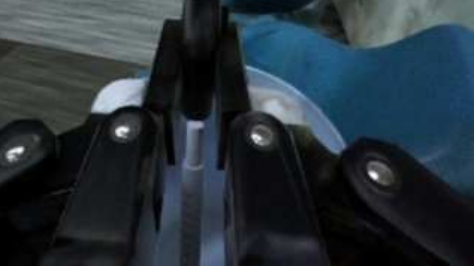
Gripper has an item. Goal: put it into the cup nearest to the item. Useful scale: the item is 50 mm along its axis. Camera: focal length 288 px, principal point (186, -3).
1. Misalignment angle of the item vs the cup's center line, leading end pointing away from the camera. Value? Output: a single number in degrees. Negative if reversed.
-1

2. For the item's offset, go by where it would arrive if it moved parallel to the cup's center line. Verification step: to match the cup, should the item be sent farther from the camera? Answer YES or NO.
NO

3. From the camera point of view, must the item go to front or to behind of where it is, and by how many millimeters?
To front, 8.0 mm

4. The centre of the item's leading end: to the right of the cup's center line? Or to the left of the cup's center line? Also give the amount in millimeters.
left, 9.4 mm

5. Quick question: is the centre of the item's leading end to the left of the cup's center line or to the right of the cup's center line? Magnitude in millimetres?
left, 9.4 mm

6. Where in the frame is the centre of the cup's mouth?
(220, 150)

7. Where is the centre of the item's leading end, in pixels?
(196, 106)

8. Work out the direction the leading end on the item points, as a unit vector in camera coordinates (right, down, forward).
[-0.02, 0.87, 0.49]

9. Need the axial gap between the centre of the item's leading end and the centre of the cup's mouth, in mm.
11.2 mm

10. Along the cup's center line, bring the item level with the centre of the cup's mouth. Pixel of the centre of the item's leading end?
(196, 127)

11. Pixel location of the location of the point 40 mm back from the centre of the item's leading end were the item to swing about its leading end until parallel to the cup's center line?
(198, 12)
